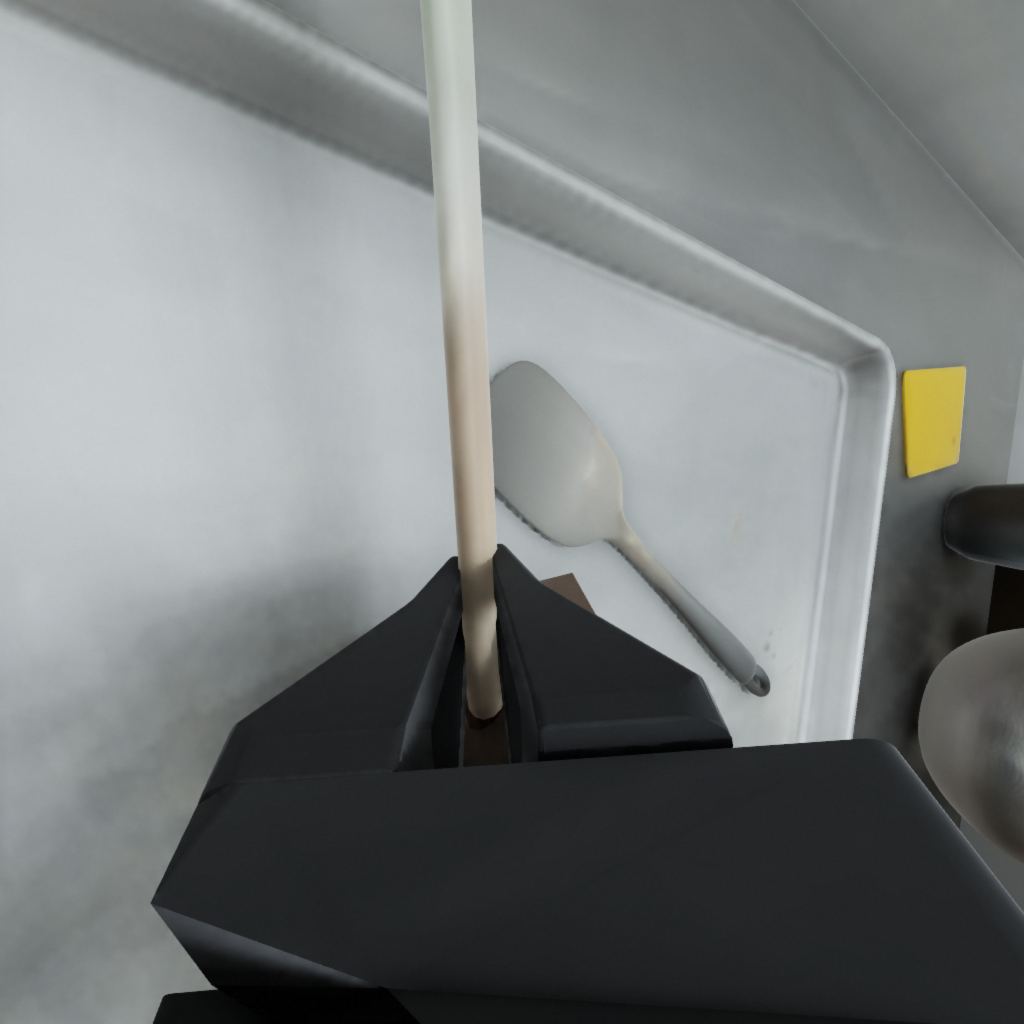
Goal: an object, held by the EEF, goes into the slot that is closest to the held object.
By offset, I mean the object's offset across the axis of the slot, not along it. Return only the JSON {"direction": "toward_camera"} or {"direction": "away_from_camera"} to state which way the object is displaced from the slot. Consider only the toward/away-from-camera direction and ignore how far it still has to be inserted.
{"direction": "toward_camera"}
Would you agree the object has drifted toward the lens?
Yes
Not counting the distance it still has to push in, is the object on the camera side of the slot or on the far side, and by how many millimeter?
On the camera side, 5.2 mm.
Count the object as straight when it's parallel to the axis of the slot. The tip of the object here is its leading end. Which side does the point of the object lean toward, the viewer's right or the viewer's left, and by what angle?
The viewer's left, 10.9°
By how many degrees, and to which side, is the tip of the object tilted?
10.9° to the left
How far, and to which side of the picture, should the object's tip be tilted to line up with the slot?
10.9° to the right
